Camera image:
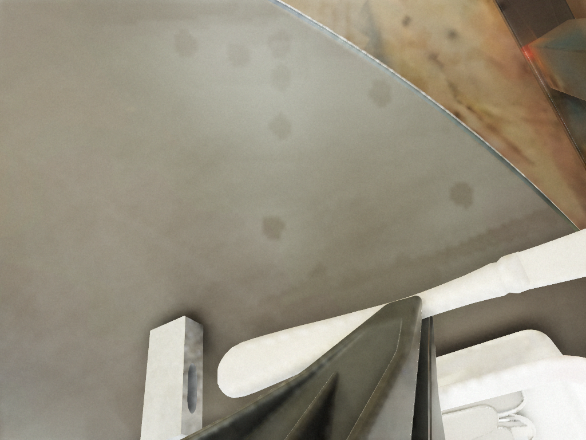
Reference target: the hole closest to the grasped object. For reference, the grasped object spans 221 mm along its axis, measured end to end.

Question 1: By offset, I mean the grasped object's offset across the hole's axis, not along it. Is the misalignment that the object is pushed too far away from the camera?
No
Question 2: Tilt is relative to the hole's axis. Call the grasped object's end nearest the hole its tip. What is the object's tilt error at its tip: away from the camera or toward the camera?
The tip is off by 2° away from the camera.
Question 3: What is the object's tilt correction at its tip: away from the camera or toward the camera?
The tip needs 2° toward the camera.
